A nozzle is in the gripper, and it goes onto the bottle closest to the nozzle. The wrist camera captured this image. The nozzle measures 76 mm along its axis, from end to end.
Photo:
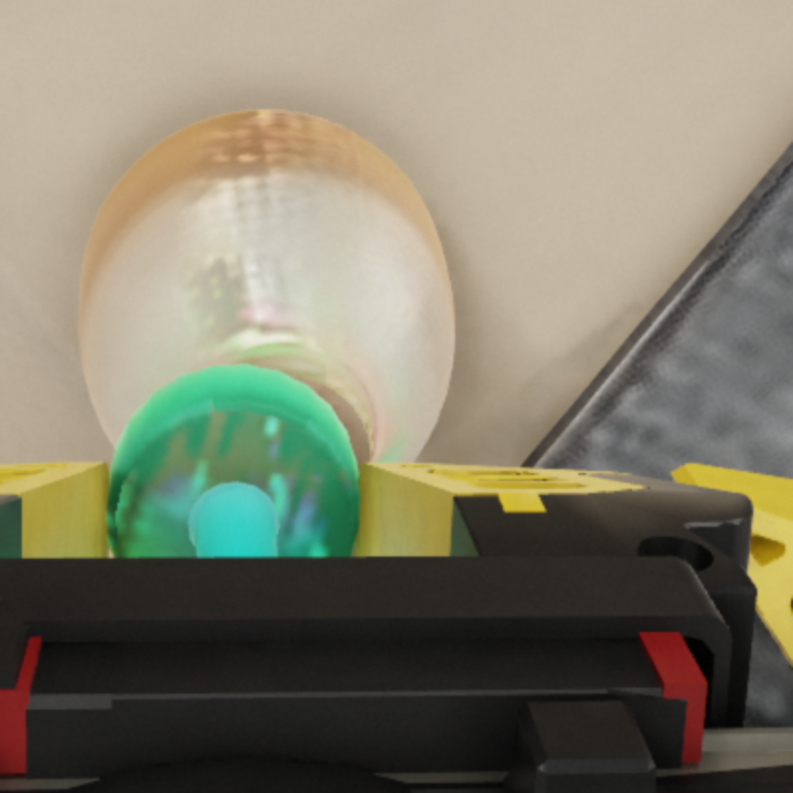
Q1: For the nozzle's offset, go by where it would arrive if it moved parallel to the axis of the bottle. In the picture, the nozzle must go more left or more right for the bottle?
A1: More right
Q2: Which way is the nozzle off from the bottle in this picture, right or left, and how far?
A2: Left, 6.8 mm
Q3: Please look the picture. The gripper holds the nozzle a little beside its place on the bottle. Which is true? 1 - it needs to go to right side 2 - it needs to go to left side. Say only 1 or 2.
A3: 1
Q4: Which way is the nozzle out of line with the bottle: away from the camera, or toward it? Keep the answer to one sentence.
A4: It is out of line toward the camera.
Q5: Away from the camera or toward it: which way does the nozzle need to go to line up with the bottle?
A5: away
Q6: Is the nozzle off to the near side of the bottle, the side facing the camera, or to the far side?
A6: near
